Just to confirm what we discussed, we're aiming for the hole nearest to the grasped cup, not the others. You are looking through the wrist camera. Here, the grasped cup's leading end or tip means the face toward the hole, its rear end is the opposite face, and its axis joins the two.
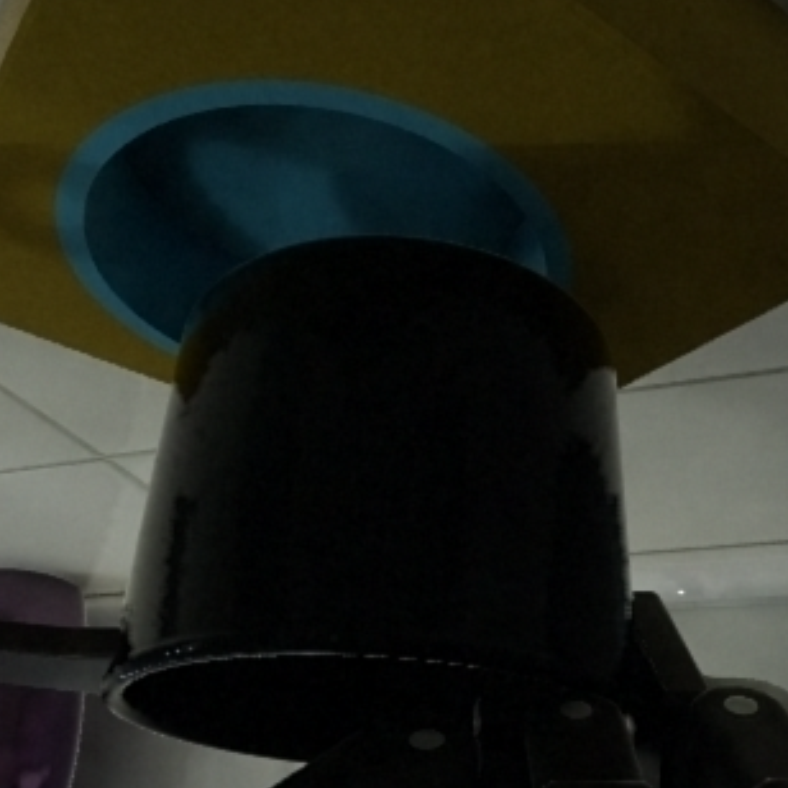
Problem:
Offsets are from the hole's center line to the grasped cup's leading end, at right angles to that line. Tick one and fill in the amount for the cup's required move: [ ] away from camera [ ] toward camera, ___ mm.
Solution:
Toward camera, 2.7 mm
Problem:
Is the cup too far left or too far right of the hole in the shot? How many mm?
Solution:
Right, 14.8 mm
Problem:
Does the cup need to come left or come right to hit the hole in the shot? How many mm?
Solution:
Left, 14.8 mm
